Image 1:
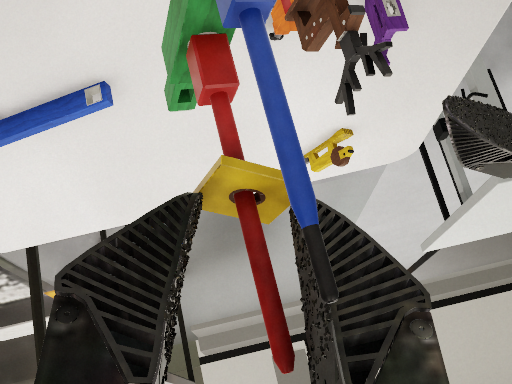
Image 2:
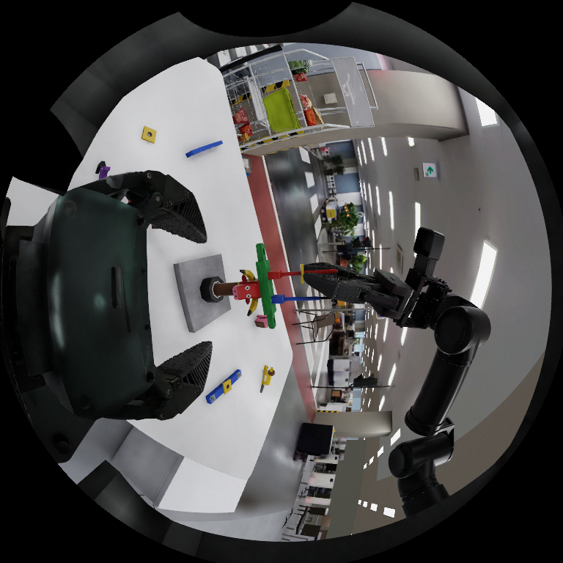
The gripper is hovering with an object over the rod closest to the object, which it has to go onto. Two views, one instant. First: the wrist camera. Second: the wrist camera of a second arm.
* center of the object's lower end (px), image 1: x=247, y=187
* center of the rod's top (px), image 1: x=218, y=96
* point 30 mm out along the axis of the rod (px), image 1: x=240, y=182
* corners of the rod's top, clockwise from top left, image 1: x=203, y=87, x=241, y=84, x=233, y=104, x=197, y=107
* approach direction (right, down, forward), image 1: [-0.24, -0.92, 0.32]
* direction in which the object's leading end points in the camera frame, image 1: [0.02, -0.88, 0.48]
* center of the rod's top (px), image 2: x=281, y=274
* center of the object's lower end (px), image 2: x=300, y=273
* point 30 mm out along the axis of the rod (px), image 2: x=299, y=273
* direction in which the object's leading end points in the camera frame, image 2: [-1.00, 0.03, 0.04]
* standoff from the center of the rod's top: 32 mm
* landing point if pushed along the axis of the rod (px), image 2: x=280, y=274
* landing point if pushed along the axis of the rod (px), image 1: x=224, y=95

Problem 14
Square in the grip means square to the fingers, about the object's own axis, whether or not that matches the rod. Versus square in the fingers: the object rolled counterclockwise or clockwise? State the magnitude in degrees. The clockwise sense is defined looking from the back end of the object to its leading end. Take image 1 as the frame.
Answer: clockwise, 19 degrees

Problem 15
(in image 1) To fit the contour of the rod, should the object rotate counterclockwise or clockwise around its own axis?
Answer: counterclockwise

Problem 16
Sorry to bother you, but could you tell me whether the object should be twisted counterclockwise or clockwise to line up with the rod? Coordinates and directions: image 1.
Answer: Counterclockwise

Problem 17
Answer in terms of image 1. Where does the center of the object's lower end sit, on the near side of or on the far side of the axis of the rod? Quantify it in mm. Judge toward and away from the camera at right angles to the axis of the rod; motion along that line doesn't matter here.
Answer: far side, 1 mm

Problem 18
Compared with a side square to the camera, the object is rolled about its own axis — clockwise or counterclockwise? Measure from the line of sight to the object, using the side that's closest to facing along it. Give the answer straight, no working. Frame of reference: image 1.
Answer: clockwise

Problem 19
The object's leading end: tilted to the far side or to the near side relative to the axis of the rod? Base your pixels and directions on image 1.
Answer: far side

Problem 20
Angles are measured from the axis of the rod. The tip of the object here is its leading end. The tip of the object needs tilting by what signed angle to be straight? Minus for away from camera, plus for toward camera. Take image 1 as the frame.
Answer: +11°

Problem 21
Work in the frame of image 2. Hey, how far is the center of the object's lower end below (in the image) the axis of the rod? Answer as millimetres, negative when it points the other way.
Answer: 0

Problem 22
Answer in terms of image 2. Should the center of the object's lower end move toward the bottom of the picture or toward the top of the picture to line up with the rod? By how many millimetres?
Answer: 0 mm
